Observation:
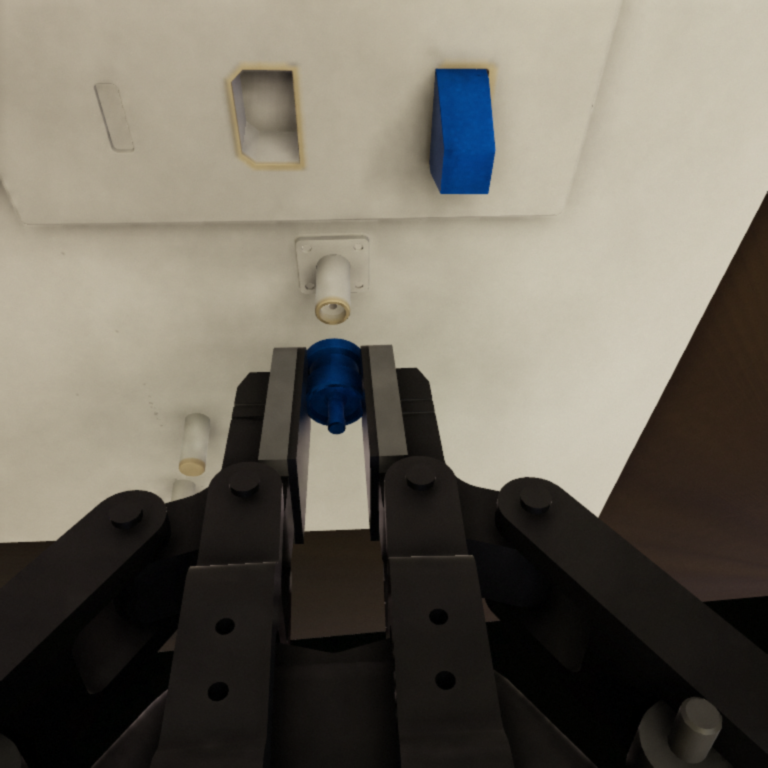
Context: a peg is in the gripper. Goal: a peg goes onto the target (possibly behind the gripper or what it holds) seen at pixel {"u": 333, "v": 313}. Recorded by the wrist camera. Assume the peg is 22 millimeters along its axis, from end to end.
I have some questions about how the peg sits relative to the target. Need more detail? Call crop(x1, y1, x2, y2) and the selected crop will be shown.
crop(240, 270, 490, 520)
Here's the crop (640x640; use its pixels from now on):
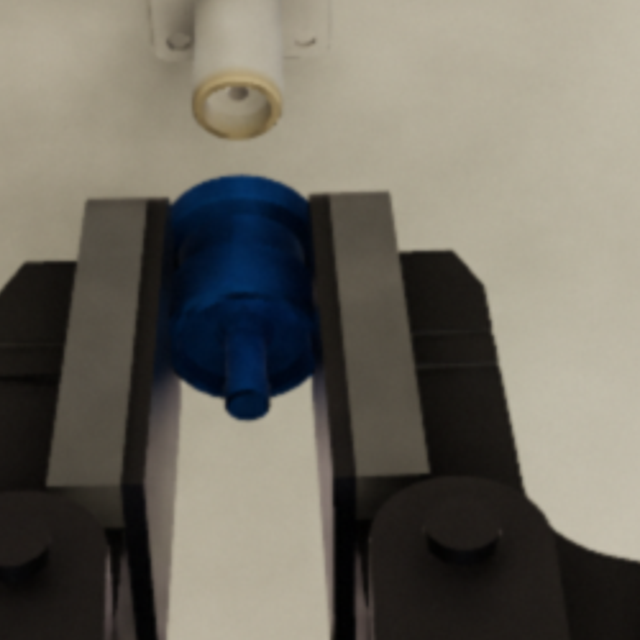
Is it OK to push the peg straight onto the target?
Not yet. Swing the peg's back end 9 degrees away from the camera, pivoting on its leading end. Shift the peg 4.7 mm towards the camera. Then push it straight on.
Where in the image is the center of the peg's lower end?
[241, 230]
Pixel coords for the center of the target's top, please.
[238, 111]
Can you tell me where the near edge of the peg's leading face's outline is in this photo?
[240, 168]
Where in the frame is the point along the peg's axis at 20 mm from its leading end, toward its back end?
[244, 392]
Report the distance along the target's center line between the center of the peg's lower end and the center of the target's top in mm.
10.0 mm
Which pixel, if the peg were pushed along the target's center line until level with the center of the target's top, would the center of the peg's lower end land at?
[239, 146]
